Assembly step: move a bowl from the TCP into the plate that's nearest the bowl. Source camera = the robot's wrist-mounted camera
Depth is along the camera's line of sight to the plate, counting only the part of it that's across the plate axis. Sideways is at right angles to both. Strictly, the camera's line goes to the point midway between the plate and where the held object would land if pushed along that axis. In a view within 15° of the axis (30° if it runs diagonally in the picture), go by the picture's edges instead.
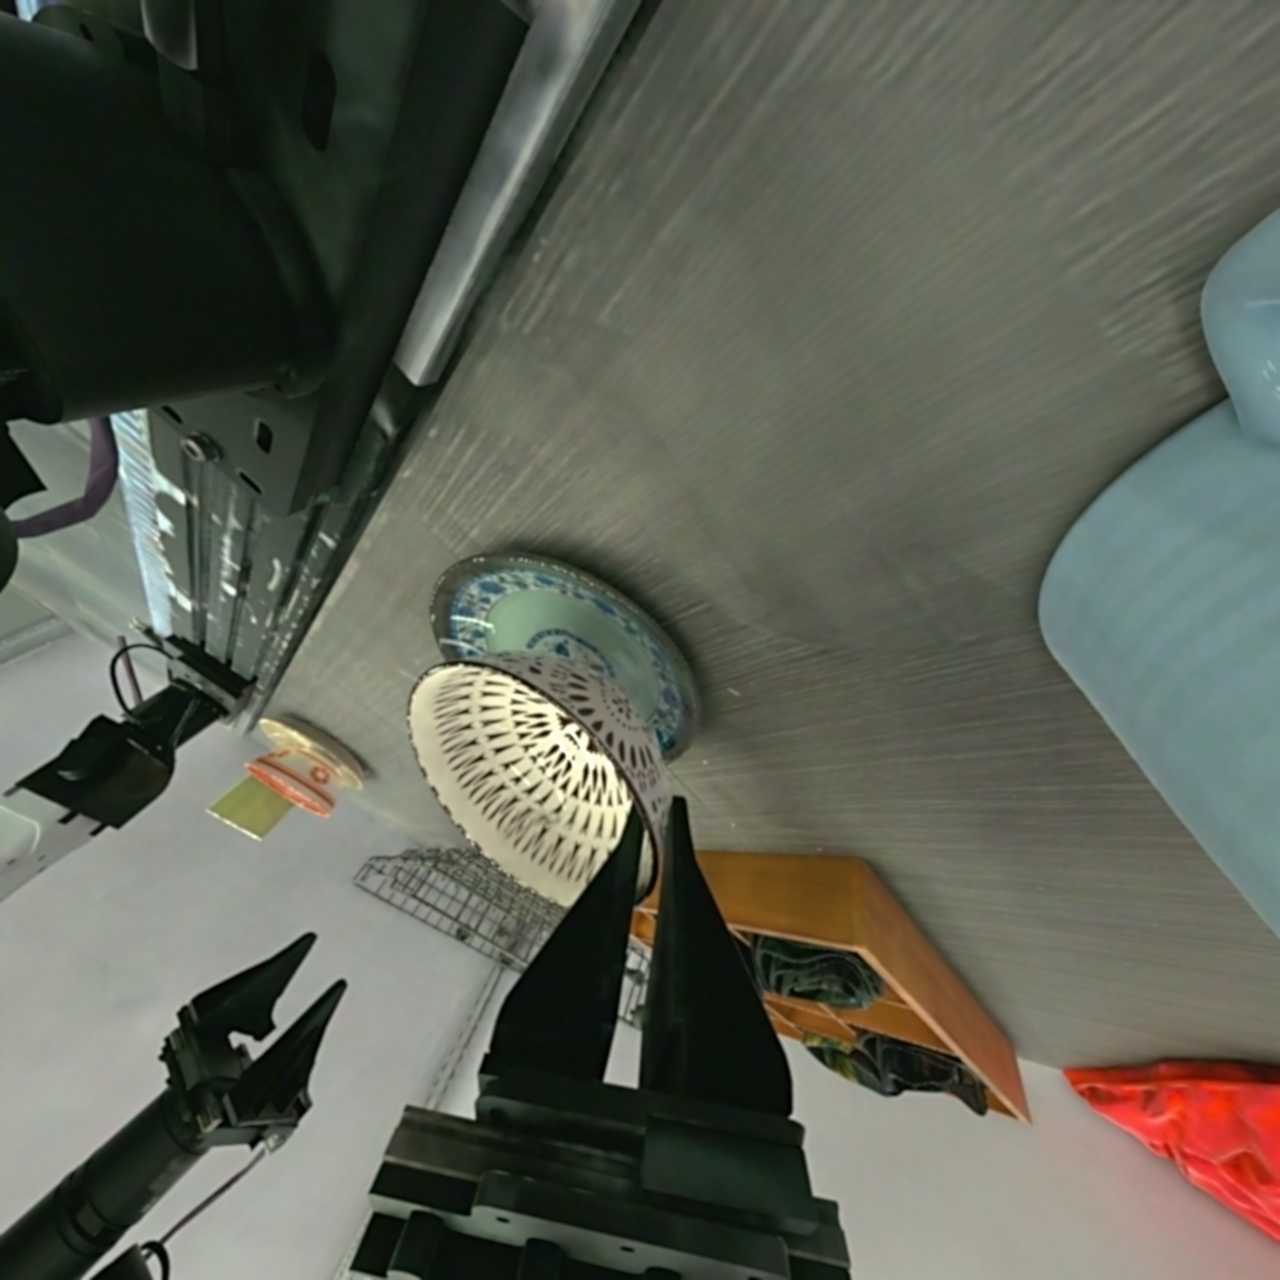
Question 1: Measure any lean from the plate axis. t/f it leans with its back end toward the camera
true
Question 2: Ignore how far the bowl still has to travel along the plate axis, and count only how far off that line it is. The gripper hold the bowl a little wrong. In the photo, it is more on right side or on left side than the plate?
Right side
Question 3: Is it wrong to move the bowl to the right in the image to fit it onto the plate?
Yes
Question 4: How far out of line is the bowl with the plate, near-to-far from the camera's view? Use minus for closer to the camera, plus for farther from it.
-13.4 mm
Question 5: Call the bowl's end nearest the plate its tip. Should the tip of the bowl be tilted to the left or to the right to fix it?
The tip should be tilted to the left.
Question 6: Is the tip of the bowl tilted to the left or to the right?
The tip is tilted to the right.
